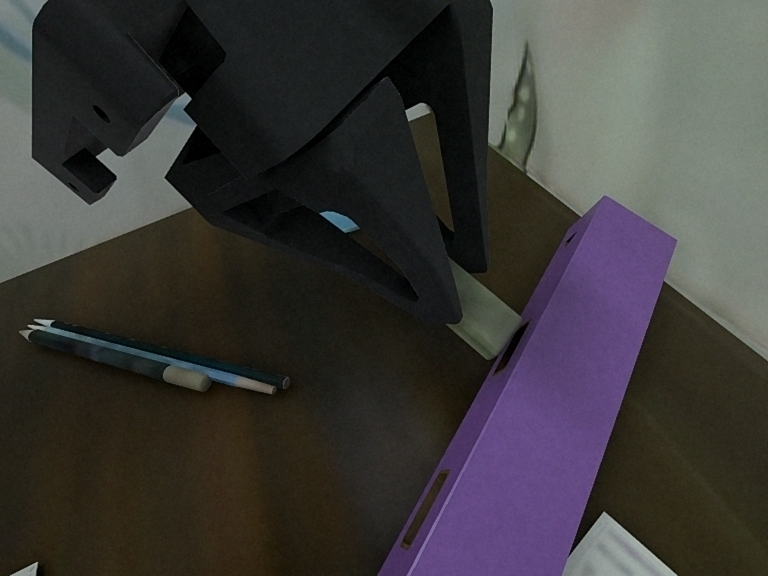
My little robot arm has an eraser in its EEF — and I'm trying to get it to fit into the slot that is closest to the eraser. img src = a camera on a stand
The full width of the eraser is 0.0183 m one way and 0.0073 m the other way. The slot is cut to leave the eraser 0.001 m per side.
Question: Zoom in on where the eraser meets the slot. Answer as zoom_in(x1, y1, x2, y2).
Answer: zoom_in(430, 250, 580, 400)
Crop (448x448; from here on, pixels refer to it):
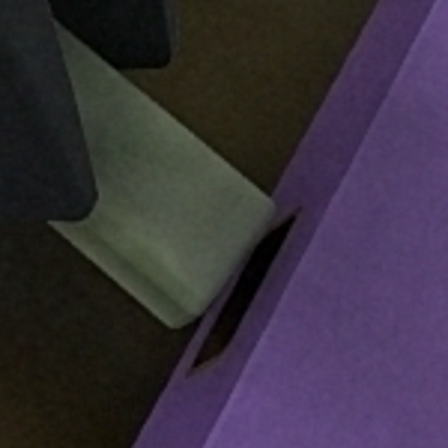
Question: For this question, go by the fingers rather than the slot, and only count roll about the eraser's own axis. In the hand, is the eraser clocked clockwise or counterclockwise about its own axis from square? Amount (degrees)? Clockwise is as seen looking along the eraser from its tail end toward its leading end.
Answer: 1 deg counterclockwise
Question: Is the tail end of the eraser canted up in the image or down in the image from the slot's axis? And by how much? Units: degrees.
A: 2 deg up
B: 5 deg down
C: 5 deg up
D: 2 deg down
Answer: C
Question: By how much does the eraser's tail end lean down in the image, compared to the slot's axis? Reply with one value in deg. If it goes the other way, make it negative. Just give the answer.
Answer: -5
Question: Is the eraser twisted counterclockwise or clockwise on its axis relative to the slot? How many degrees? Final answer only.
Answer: 0 deg
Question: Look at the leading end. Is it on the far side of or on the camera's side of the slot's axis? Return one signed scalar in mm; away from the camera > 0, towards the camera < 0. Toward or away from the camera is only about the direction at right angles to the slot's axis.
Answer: -2.1
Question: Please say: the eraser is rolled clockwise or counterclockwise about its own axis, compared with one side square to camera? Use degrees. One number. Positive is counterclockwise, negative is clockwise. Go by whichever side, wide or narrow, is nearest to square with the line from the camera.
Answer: 33
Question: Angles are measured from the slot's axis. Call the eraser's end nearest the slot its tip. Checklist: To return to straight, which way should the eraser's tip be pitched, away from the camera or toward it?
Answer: The tip should be pitched 2° away from the camera.
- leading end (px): (229, 269)
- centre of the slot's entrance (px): (243, 291)
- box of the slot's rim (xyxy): [187, 211, 299, 372]
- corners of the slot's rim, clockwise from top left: (260, 239), (299, 211), (224, 351), (187, 372)
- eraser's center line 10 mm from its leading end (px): (159, 210)
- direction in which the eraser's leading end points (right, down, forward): [0.75, 0.65, -0.15]
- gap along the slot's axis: 3.1 mm
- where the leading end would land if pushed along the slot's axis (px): (252, 286)
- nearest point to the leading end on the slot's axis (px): (220, 275)
